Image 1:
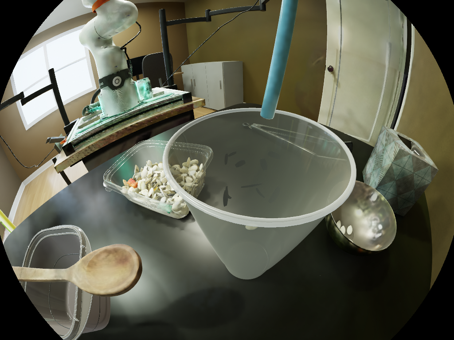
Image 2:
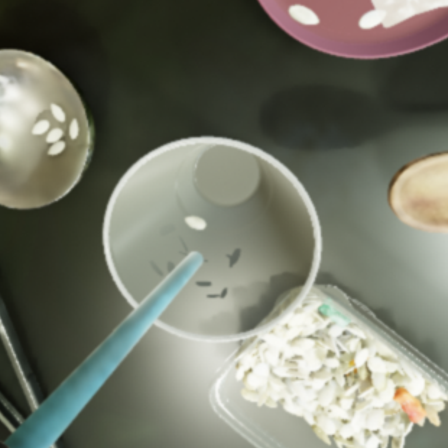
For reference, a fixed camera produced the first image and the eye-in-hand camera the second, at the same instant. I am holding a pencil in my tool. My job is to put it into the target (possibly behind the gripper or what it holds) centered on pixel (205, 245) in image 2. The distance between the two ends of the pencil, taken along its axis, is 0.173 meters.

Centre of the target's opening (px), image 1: [262, 137]
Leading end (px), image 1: [266, 117]
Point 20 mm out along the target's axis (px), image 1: [264, 98]
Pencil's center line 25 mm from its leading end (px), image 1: [278, 67]
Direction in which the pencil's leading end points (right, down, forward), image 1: [-0.12, 0.75, 0.65]
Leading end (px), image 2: [196, 258]
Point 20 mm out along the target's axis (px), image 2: [200, 263]
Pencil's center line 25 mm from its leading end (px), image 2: [177, 278]
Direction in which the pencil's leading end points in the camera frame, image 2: [0.36, -0.15, 0.92]
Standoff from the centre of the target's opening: 9.7 mm
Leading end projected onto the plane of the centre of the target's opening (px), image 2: [198, 250]
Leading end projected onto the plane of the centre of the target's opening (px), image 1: [265, 134]
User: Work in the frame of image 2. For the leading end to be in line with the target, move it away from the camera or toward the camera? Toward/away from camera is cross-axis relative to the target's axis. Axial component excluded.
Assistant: Toward
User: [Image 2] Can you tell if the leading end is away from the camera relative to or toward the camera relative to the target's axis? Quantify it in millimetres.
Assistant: 3.0 mm away
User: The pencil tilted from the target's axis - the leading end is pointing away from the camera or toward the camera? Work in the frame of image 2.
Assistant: Away
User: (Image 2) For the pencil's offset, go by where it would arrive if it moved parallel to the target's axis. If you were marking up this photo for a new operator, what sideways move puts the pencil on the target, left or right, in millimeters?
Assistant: Right, 2.4 mm
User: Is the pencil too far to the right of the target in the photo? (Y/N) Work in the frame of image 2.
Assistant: N
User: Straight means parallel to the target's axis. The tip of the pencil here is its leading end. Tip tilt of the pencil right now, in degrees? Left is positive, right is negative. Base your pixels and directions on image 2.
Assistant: -9°
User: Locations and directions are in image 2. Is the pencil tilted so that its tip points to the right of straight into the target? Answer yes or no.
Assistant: yes
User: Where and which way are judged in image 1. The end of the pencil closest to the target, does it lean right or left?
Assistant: It leans left.
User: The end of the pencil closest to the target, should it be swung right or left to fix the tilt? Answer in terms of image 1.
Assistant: It should be swung right.
